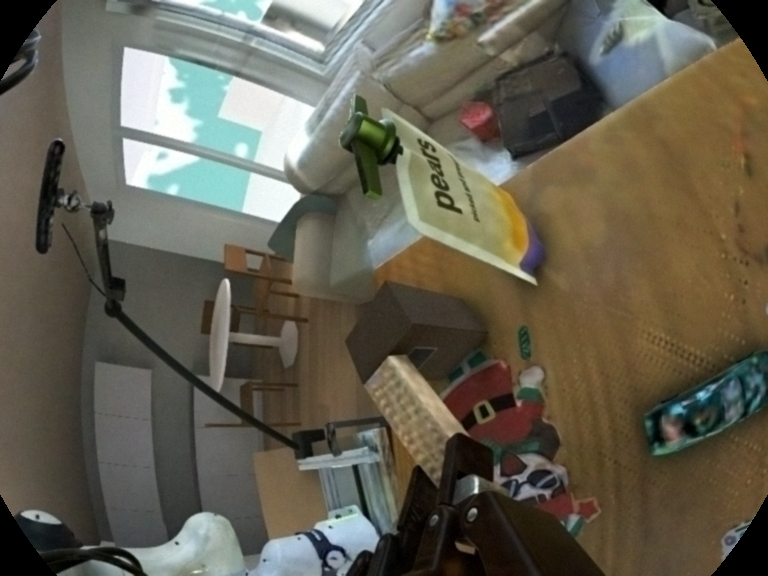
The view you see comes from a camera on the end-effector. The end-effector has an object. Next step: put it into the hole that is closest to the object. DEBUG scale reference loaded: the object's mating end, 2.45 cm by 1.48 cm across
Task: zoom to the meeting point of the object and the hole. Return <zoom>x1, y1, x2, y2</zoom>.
<zoom>280, 250, 490, 460</zoom>
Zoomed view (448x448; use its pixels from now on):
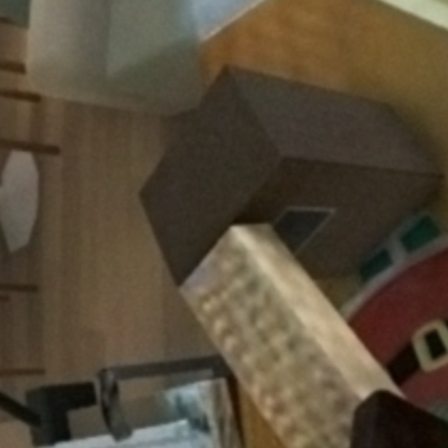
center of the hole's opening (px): [282, 242]
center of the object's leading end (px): [222, 256]
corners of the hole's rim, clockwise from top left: [287, 209], [332, 211], [277, 271], [232, 272]
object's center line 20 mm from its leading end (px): [268, 319]
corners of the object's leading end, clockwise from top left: [230, 224], [268, 221], [215, 283], [176, 290]
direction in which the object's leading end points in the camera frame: [-0.53, -0.63, 0.57]
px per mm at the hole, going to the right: 3.7
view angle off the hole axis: 63.9 degrees
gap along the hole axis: 3.3 mm
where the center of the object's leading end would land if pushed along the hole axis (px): [217, 245]

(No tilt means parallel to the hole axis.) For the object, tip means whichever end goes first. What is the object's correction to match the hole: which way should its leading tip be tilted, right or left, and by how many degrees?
Right, 8.7 degrees

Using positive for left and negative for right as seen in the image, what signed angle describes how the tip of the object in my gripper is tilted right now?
8.7°

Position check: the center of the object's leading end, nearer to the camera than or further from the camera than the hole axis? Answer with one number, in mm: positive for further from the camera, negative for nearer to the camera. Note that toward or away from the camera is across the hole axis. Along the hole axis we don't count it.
-15.2

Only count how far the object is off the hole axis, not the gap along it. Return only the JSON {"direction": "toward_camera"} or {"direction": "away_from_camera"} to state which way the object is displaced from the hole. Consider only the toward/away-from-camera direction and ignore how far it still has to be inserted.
{"direction": "toward_camera"}

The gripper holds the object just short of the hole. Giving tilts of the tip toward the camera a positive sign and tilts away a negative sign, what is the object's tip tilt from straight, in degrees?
+5.5°

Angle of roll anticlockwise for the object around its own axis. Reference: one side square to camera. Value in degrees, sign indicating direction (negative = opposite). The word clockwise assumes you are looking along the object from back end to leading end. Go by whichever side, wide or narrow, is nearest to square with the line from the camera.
35.5

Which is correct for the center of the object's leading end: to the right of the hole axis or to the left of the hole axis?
left

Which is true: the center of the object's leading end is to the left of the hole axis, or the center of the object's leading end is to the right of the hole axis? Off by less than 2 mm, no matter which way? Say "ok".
left
